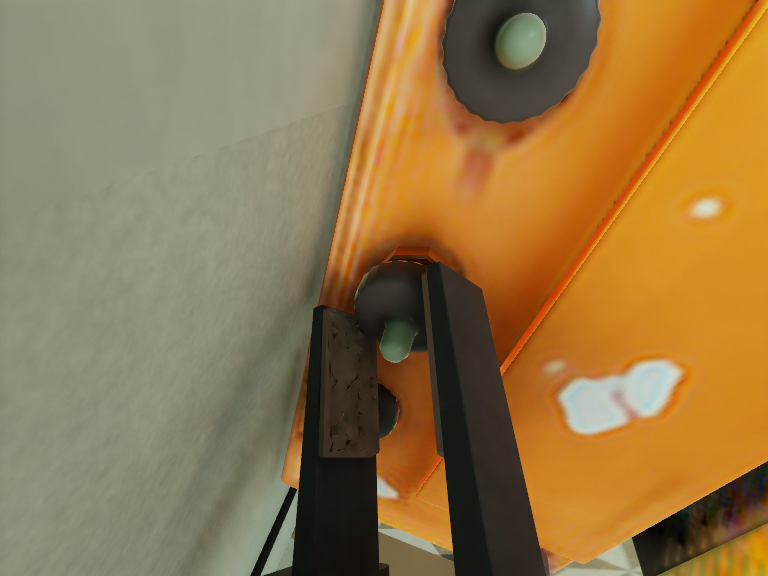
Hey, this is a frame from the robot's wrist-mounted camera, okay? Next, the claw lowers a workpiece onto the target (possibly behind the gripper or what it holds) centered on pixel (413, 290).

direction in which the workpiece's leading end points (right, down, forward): [0.27, -0.67, 0.69]
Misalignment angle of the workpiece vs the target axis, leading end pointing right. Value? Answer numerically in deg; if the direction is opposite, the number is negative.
0
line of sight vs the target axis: 34 deg
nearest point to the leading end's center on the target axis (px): (410, 299)
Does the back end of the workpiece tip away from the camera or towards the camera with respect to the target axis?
away
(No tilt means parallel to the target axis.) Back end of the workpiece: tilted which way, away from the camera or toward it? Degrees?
Away from the camera, 11°
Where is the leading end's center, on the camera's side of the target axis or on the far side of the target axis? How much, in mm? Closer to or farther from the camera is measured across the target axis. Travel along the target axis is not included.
0.1 mm to the camera's side
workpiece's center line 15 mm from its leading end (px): (399, 332)
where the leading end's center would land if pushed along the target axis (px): (412, 290)
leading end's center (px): (409, 299)
